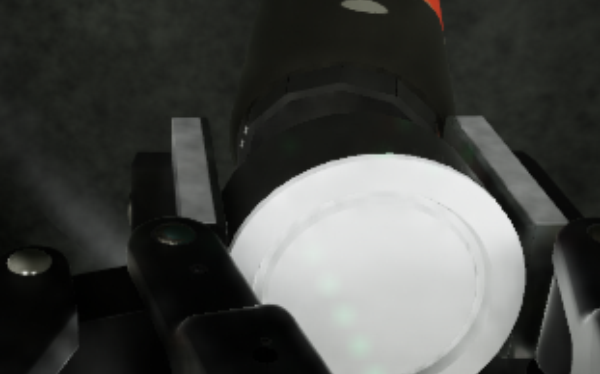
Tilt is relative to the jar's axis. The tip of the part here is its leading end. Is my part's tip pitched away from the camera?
Yes.
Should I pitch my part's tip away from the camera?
No.
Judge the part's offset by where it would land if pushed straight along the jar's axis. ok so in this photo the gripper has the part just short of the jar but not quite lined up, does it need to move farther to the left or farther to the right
farther to the left
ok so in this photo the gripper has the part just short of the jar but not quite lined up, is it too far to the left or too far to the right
too far to the right
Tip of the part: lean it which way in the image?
Right
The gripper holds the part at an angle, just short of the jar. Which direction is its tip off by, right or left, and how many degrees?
Left, 13 degrees
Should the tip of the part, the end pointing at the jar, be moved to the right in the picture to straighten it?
Yes
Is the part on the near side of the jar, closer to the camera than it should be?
Yes
